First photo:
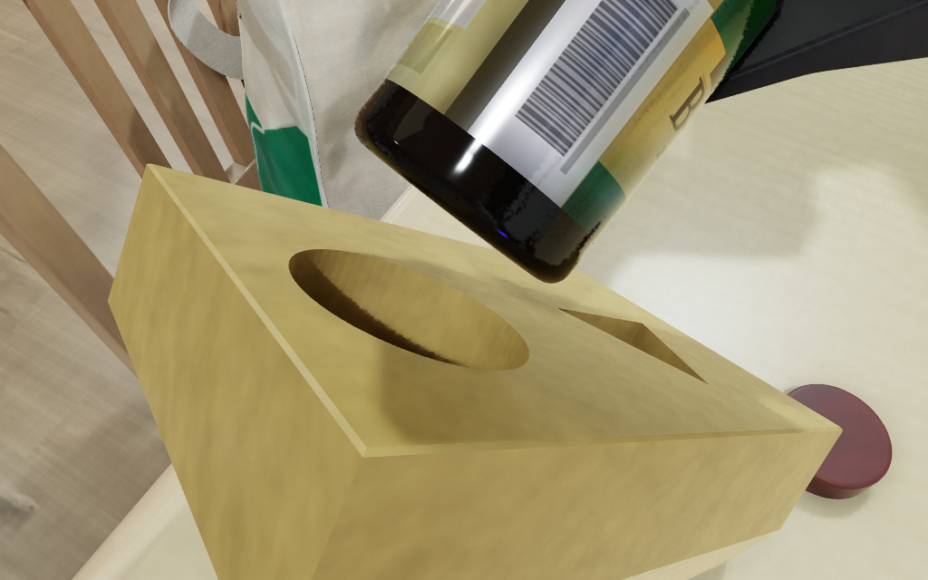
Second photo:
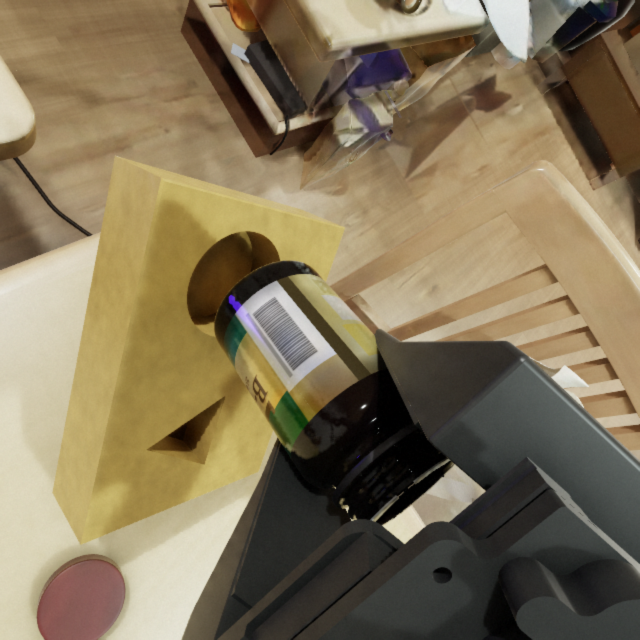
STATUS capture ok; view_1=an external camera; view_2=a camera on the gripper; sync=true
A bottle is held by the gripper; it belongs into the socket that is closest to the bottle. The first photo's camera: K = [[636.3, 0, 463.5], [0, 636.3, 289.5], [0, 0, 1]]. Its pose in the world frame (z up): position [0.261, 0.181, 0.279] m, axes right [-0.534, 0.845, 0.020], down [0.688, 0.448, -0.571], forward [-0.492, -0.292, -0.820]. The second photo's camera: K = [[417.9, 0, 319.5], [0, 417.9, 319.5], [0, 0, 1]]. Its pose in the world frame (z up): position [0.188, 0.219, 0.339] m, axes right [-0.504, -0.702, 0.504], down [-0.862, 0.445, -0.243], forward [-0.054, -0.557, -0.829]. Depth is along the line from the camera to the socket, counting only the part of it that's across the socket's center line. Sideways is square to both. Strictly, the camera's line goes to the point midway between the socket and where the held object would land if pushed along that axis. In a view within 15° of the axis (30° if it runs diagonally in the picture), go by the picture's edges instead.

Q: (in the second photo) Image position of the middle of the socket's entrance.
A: (238, 286)
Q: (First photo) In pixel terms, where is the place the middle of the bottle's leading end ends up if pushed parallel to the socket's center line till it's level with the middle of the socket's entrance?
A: (414, 303)
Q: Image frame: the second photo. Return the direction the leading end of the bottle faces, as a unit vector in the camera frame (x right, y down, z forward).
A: [-0.55, -0.65, 0.52]
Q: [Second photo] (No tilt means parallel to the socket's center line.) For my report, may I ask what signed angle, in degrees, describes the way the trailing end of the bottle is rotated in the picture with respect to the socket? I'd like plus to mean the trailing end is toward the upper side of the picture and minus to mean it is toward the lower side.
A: -16°
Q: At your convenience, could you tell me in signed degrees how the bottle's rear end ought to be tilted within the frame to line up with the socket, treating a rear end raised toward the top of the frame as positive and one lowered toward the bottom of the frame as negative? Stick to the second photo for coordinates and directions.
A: +16°
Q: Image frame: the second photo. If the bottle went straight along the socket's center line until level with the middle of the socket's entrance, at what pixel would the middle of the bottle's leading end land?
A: (238, 287)
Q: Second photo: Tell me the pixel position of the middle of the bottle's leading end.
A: (266, 305)
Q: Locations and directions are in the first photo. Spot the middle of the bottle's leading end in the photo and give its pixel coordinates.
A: (452, 212)
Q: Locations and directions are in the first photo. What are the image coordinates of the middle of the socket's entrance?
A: (413, 303)
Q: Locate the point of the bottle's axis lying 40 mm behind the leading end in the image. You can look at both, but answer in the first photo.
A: (589, 31)
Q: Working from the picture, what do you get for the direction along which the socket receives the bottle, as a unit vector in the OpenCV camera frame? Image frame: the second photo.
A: [-0.71, -0.43, 0.56]
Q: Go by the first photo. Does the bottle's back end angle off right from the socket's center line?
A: yes
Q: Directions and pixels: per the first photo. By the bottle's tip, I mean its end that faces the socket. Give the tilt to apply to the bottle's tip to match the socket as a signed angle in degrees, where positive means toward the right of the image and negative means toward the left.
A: +15°
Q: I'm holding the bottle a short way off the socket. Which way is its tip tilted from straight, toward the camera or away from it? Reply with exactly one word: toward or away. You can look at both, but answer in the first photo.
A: toward
